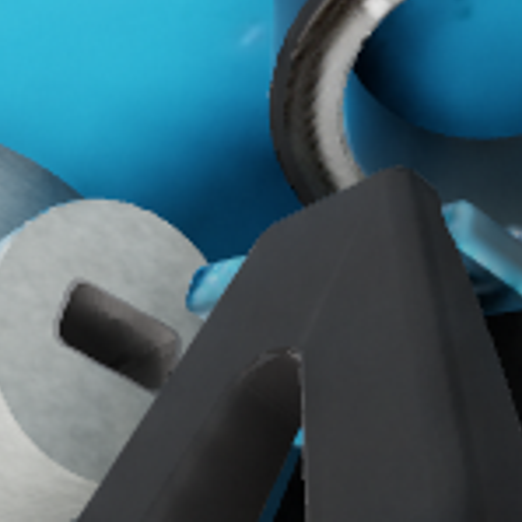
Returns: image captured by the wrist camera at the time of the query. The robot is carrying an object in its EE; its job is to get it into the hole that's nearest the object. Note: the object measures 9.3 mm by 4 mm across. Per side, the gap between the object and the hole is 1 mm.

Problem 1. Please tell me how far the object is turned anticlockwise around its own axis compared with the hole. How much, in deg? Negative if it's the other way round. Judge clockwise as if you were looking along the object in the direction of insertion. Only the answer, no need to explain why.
1
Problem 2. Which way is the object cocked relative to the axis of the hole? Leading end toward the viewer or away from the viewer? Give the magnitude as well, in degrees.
1° toward
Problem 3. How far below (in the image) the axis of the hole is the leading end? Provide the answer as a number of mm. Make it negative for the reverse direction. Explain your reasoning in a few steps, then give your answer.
Leading end at [227, 313], hole at [119, 336]
Gap along the axis ≈ 15.5 mm
Pushed straight in, it lands at [128, 364]
Its miss has a component of 28.8 px toward the bottom of the picture
Scale that way ≈ 11.65 px/mm
Offset = 28.8 / 11.65 = 2.5 mm
Answer: 2.5
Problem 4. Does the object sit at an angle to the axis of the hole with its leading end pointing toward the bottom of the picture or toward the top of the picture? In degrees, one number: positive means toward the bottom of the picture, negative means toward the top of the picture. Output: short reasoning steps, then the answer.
Leading end at [227, 313]
20 mm back along its center line: [407, 274]
If it were straight, that would be at [384, 232]
The difference has a component of 48.8 px toward the bottom of the picture
At about 14.52 px/mm, that's 48.8 / 14.52 = 3.4 mm
Its tail end leans asin(3.4 / 20) = 10° that way, so its leading end points toward the top of the picture
Answer: -10
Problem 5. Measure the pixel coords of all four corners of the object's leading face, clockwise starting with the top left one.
[192, 263], [274, 317], [261, 362], [176, 309]
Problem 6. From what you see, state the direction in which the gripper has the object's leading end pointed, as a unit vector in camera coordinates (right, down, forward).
[-0.66, 0.30, 0.68]
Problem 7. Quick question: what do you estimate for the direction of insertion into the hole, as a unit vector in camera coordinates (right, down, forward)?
[-0.58, 0.45, 0.68]
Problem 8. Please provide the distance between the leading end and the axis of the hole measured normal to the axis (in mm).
2.5
